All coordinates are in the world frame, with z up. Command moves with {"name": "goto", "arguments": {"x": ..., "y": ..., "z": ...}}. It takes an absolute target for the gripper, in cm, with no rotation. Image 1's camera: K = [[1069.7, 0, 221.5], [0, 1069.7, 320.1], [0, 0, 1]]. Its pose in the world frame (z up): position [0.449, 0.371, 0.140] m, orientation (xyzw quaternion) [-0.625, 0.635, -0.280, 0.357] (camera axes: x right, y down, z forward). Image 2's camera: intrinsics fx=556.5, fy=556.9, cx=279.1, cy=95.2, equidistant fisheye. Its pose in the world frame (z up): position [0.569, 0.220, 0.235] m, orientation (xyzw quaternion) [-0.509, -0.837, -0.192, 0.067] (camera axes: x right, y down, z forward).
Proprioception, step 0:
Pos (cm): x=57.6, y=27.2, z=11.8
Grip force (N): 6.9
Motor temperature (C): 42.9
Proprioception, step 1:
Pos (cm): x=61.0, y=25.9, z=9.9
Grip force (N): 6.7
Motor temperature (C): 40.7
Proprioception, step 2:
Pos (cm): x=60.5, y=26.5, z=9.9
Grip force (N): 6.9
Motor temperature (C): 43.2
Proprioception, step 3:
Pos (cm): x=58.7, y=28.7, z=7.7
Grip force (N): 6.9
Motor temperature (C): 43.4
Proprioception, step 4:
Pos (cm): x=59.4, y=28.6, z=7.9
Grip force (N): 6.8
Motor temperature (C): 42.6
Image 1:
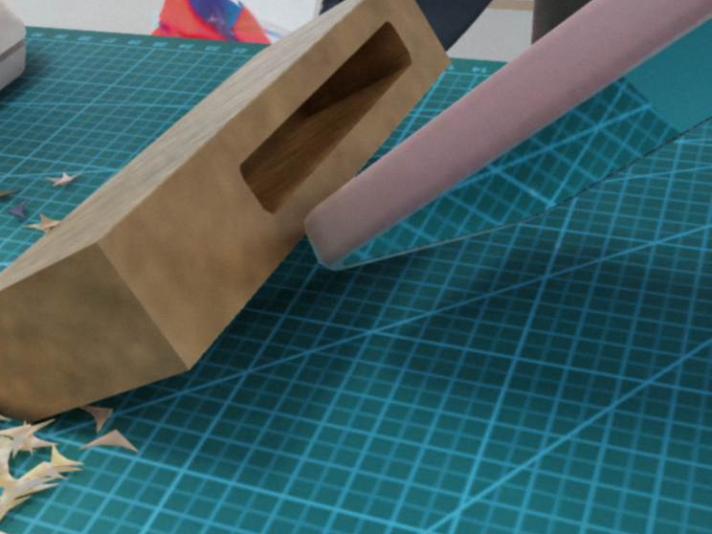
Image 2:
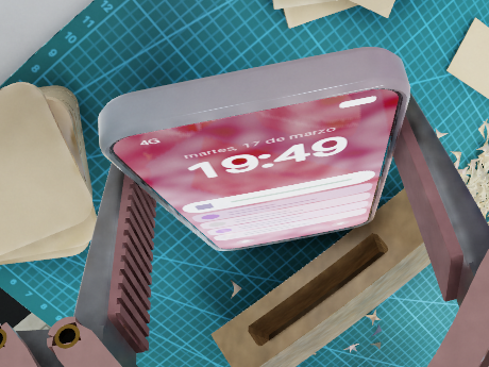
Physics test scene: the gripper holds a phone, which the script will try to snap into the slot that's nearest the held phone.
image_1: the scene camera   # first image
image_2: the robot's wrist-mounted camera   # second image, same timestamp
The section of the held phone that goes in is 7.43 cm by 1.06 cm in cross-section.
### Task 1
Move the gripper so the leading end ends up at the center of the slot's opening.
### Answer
{"name": "goto", "arguments": {"x": 61.1, "y": 30.2, "z": 9.9}}
